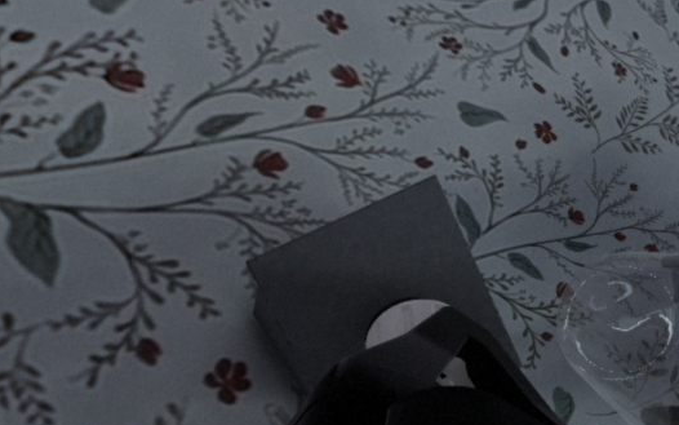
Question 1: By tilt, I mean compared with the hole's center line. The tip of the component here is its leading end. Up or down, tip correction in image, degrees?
Down 26°

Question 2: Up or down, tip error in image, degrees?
Up 26°

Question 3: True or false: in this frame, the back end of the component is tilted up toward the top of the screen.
False

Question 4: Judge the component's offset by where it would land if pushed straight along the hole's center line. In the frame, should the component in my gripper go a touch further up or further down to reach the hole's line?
down

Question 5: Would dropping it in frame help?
Yes

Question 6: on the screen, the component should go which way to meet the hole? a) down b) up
a
